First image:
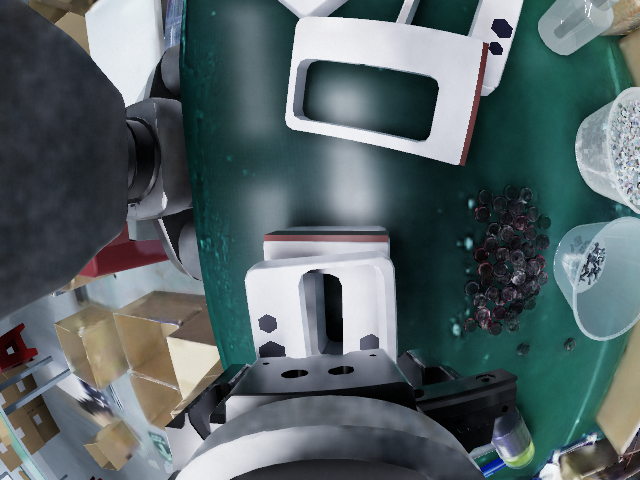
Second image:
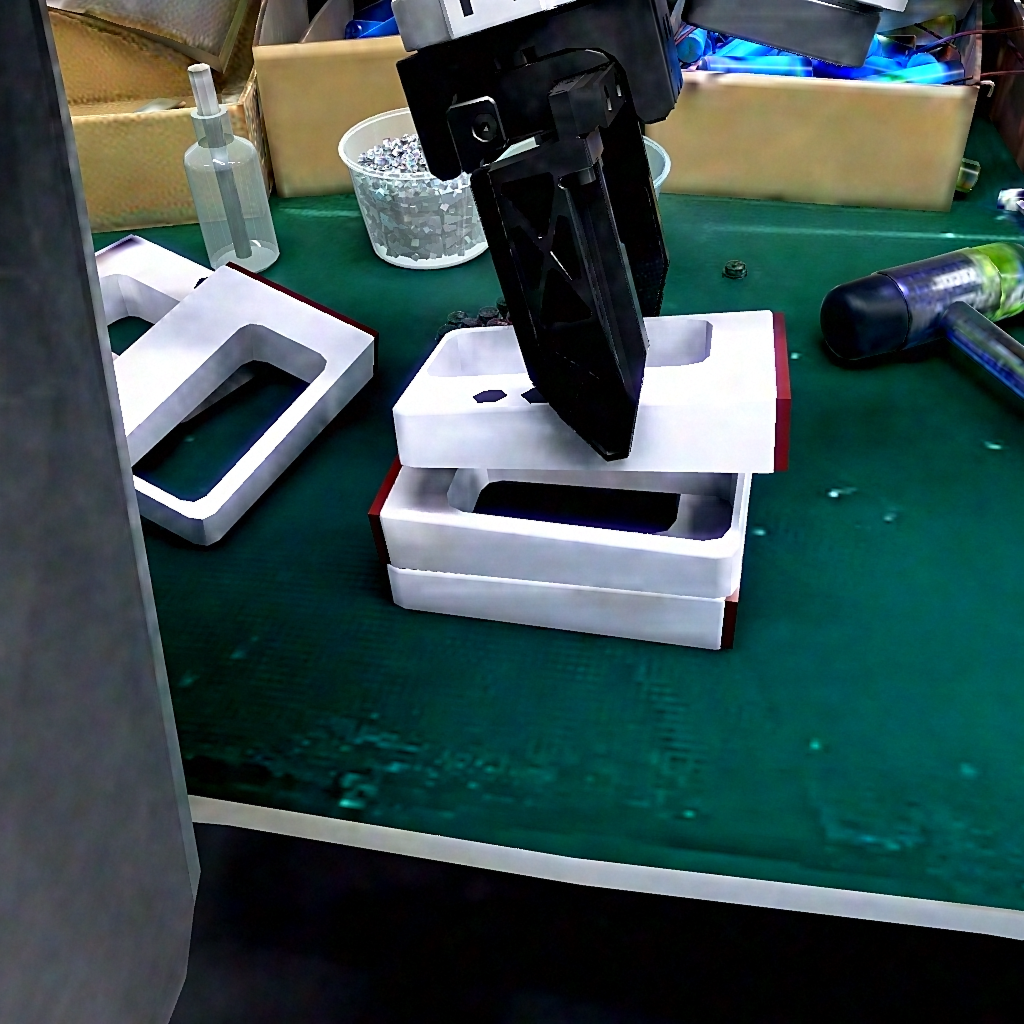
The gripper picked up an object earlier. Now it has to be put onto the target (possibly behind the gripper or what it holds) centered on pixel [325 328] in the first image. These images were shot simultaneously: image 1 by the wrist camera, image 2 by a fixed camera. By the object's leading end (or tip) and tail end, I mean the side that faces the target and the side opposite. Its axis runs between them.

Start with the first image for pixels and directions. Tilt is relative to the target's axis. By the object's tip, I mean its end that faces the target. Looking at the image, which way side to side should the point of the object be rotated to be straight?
Right

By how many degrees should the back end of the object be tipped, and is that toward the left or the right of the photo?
10.6°, toward the left.

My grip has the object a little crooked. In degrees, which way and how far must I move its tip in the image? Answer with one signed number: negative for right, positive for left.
-10.6°

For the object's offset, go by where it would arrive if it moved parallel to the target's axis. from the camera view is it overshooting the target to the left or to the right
to the right

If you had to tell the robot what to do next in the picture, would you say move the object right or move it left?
I'd say move it left.

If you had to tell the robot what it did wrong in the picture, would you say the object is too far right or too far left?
I'd say it's too far right.

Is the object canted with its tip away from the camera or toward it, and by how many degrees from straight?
Tip away from the camera, 9.2°

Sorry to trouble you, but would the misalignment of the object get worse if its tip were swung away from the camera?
Yes

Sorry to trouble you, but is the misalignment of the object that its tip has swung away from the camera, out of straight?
Yes

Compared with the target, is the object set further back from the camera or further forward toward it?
Further back

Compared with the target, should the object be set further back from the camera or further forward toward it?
Further forward

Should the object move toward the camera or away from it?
toward

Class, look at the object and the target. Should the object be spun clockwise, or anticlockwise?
clockwise

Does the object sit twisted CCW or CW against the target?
It sits twisted 3.7° CCW.
